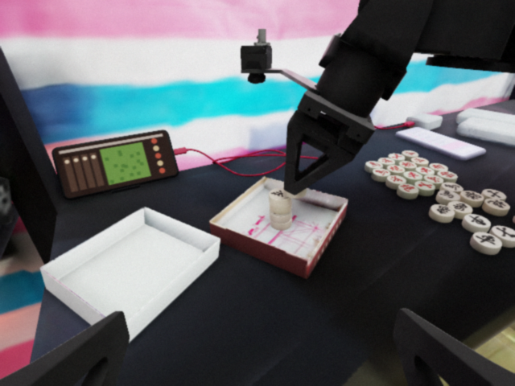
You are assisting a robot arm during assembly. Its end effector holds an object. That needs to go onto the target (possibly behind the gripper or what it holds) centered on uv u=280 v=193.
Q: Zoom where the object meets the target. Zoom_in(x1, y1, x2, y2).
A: zoom_in(240, 150, 340, 250)
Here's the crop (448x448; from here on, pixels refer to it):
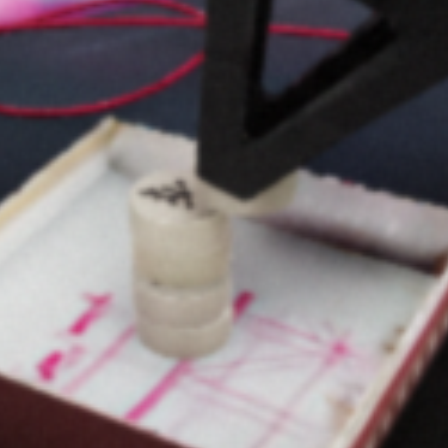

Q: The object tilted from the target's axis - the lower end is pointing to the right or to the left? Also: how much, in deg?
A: 1 deg left

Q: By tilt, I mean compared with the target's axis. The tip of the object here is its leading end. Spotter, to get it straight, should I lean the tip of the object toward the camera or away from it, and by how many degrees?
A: Away from the camera, 6°

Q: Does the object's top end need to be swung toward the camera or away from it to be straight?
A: The top end needs to be swung toward the camera.
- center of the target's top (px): (179, 194)
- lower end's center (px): (242, 193)
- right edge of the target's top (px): (231, 196)
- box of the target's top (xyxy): [128, 168, 231, 223]
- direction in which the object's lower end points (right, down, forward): [-0.01, 0.90, 0.43]
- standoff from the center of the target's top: 3.0 mm
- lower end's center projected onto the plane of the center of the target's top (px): (242, 203)
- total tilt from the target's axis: 6 deg
